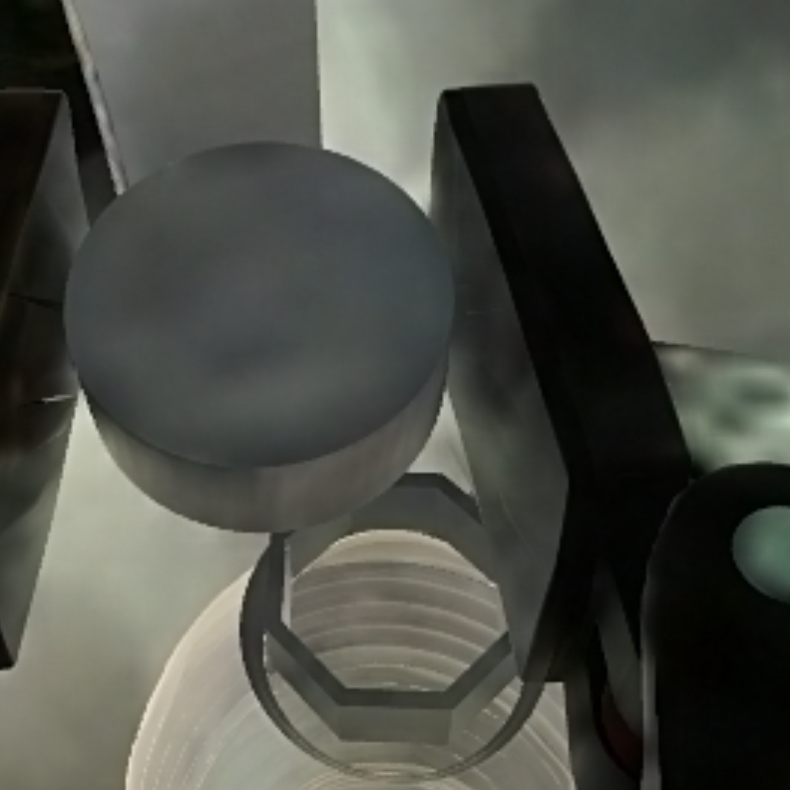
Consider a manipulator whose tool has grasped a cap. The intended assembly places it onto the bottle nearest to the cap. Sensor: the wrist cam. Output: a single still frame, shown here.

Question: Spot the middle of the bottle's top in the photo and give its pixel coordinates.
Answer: [393, 581]

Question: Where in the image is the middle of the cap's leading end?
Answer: [265, 365]

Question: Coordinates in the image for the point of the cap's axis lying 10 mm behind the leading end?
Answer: [257, 295]

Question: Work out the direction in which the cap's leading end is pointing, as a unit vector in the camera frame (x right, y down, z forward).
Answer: [0.07, 0.55, 0.84]

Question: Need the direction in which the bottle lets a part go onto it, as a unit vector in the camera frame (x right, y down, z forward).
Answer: [0.09, 0.65, 0.76]

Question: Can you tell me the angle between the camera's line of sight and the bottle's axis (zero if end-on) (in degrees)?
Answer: 26 degrees

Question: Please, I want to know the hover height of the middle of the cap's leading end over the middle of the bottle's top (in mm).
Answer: 17 mm

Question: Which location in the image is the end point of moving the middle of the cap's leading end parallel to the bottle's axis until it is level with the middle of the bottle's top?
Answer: [279, 477]

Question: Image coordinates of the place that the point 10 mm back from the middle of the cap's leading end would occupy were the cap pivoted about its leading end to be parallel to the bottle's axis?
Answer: [255, 281]

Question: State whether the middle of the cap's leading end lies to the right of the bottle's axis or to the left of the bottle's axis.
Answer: left

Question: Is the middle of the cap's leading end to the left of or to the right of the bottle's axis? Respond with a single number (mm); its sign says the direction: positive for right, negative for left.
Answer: -9

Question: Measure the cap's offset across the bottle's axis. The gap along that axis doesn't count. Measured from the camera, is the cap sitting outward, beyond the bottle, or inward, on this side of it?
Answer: Outward

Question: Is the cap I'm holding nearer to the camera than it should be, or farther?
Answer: It's farther than it should be.

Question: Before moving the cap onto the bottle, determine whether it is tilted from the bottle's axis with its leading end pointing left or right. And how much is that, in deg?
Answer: left, 1 degree

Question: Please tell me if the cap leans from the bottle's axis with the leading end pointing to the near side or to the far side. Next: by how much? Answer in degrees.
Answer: far side, 7 degrees

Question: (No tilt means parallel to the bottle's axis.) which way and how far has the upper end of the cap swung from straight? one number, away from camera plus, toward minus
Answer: -7°

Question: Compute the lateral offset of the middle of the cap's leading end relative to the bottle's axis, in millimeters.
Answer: 14 mm
